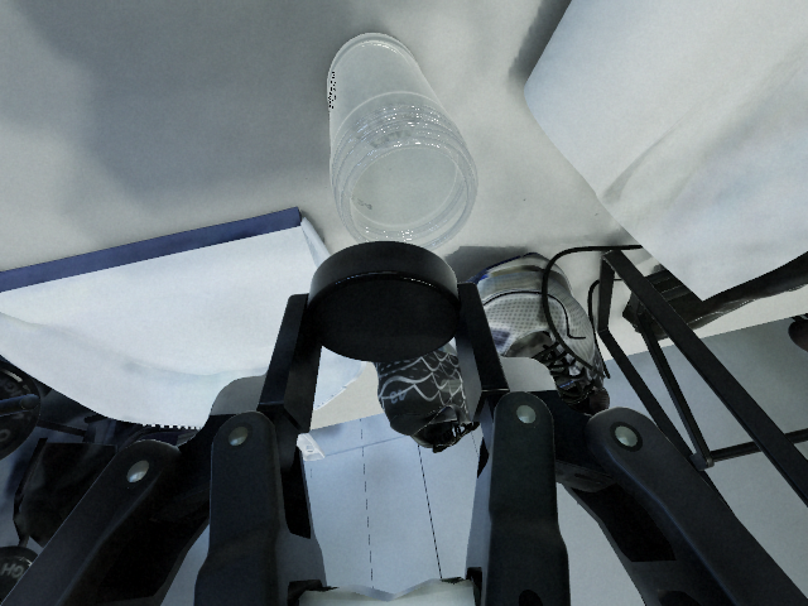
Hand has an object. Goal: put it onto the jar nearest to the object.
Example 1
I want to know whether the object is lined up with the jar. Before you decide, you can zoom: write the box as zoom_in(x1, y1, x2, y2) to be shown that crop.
zoom_in(220, 120, 520, 420)
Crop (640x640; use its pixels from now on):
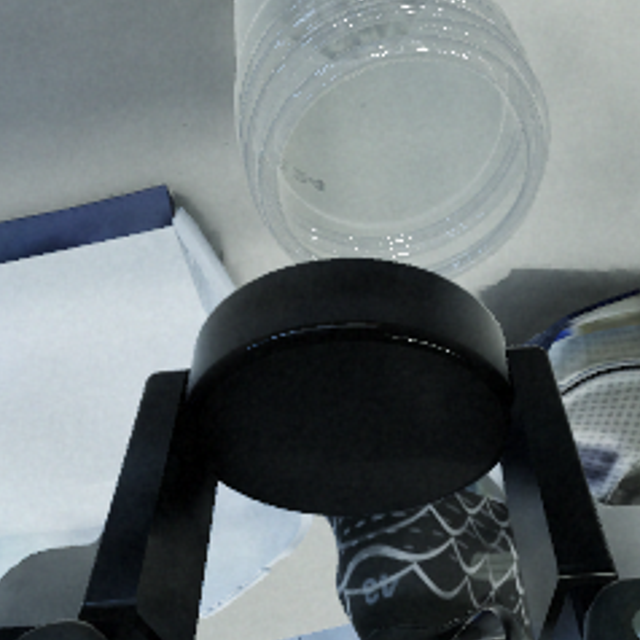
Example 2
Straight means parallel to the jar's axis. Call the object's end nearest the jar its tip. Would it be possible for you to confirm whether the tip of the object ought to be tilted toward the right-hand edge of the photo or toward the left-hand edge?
It ought to be tilted toward the left-hand edge.
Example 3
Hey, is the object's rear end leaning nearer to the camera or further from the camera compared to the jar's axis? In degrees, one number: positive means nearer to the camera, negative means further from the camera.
+1.1
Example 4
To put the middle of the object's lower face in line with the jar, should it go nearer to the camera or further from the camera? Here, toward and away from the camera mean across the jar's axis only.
Nearer
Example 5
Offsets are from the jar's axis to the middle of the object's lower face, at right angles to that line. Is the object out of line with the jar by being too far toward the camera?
No
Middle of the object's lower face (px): (352, 375)
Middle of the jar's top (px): (405, 190)
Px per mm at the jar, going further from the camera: 5.7
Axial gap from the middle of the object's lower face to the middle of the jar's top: 13.3 mm
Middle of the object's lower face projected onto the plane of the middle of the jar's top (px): (342, 317)
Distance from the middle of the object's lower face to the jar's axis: 26.9 mm
